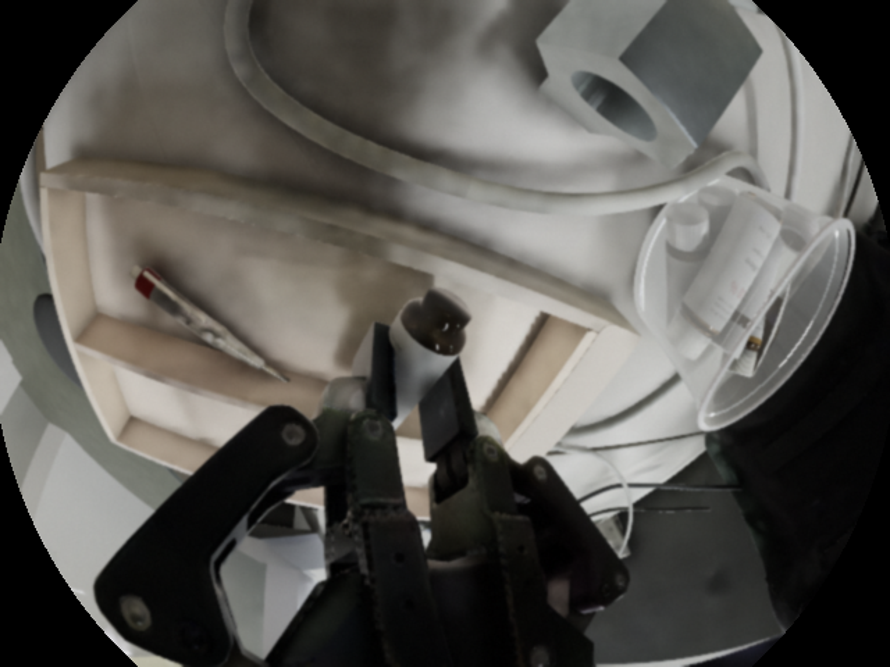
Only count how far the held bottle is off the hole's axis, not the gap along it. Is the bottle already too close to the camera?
No
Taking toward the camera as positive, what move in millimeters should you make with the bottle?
6 mm
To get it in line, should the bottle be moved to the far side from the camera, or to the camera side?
To the camera side, 6 mm.
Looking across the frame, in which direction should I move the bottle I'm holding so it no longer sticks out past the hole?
To the right.
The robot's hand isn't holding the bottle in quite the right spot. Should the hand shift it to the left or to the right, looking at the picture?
It should shift it to the right.
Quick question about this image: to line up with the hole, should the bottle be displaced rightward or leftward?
It should be displaced rightward.
